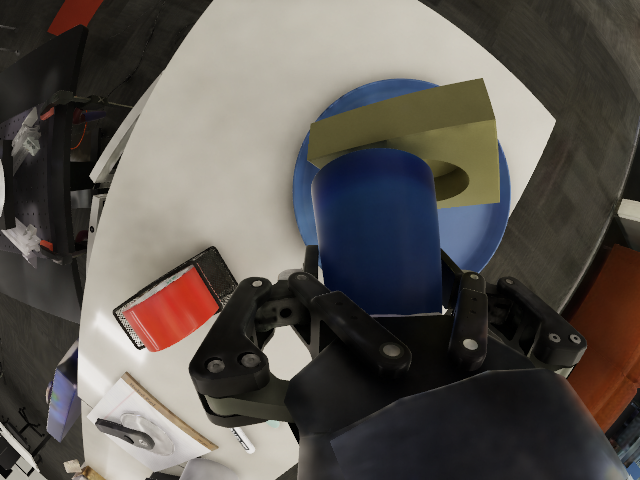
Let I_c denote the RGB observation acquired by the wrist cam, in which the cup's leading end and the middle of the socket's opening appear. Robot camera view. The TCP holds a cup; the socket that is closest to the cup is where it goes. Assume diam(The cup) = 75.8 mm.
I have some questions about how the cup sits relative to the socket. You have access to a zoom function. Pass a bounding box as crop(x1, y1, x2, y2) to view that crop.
crop(180, 0, 550, 370)
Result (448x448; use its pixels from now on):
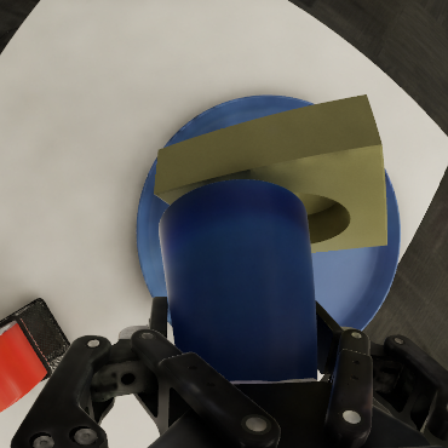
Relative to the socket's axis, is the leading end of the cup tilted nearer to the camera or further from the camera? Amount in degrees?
10° further
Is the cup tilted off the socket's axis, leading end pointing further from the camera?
Yes
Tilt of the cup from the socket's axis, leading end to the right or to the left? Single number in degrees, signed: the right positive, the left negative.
-8
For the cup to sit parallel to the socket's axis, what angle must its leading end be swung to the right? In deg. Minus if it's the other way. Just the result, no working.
8
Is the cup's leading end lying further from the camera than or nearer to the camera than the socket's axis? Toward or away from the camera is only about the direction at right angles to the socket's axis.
Nearer
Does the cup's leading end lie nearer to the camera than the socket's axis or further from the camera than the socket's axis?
Nearer
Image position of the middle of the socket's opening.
(287, 223)
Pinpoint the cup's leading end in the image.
(233, 228)
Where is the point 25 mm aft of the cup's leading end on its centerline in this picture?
(239, 273)
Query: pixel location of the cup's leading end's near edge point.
(222, 179)
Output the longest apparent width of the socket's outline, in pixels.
125
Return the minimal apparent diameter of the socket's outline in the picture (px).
53
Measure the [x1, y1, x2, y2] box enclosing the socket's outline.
[224, 192, 350, 246]
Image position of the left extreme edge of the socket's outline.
(224, 224)
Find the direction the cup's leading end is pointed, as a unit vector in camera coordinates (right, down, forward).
[-0.02, -0.92, 0.40]
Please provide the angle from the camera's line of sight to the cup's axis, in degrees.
57
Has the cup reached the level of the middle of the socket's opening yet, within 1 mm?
No
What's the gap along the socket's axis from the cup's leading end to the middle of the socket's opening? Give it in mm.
15.9 mm
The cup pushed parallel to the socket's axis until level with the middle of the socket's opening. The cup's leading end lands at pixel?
(233, 200)
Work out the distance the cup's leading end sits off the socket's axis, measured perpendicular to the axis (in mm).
42.7
